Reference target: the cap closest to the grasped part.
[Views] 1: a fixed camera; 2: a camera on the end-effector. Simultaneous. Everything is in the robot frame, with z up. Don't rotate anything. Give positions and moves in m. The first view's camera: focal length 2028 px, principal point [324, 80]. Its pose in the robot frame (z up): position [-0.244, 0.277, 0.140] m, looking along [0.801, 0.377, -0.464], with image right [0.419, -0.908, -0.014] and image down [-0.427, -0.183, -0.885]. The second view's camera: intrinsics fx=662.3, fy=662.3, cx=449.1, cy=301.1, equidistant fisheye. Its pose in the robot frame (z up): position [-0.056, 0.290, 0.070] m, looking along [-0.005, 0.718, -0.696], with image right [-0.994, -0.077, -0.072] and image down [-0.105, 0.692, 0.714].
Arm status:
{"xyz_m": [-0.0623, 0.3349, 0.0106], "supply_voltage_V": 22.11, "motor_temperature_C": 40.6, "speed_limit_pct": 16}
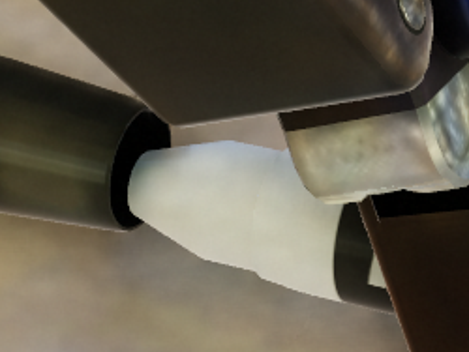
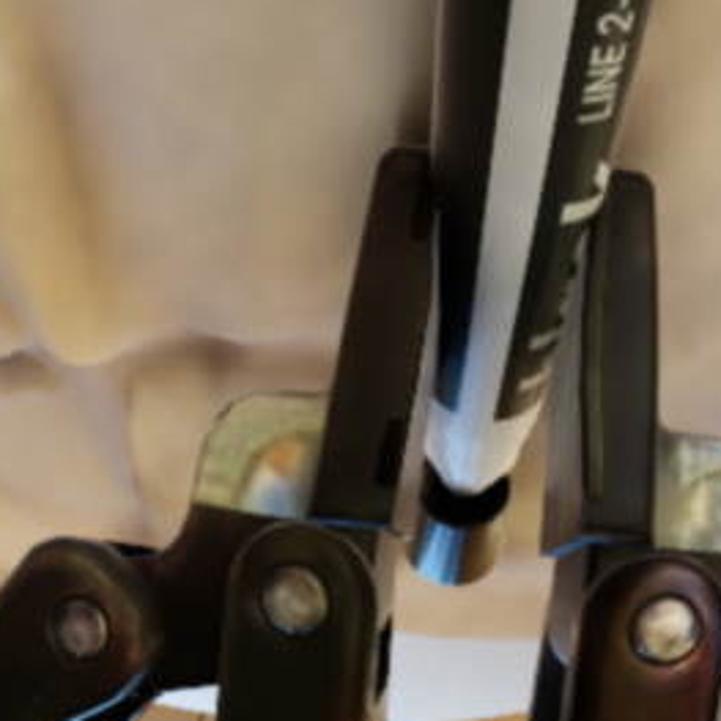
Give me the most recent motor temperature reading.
40.6 C
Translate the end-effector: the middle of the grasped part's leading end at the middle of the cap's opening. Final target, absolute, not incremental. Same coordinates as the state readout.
[-0.0621, 0.3354, 0.0124]
